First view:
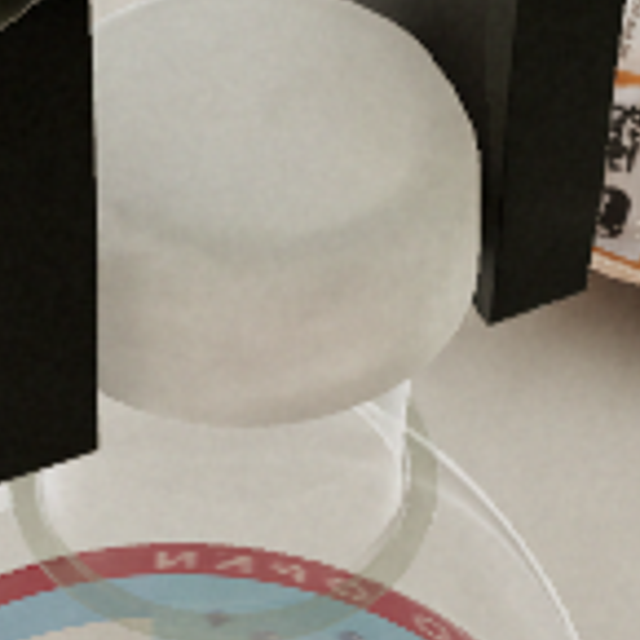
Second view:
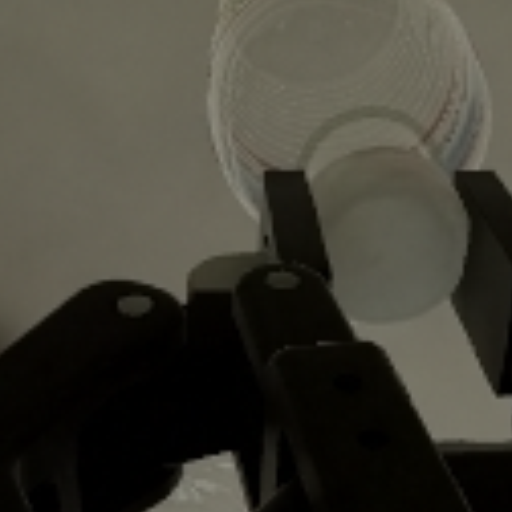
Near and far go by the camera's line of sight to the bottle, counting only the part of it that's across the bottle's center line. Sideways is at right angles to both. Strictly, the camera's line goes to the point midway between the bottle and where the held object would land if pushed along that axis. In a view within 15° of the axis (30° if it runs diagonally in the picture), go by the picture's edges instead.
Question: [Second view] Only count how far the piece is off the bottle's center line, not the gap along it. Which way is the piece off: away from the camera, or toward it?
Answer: away
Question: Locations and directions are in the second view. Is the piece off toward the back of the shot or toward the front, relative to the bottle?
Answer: Toward the back
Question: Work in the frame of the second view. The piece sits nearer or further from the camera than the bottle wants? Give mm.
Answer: Further, 0.7 mm.
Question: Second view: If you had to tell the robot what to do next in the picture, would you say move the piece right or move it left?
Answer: I'd say move it right.
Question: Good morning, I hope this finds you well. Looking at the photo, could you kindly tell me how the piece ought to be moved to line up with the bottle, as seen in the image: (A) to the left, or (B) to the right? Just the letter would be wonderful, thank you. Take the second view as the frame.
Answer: B
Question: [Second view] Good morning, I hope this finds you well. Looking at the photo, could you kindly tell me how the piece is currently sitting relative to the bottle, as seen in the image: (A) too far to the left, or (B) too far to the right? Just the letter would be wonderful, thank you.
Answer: A
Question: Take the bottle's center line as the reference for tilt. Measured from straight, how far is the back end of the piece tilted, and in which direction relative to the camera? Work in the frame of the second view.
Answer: 4°, away from the camera
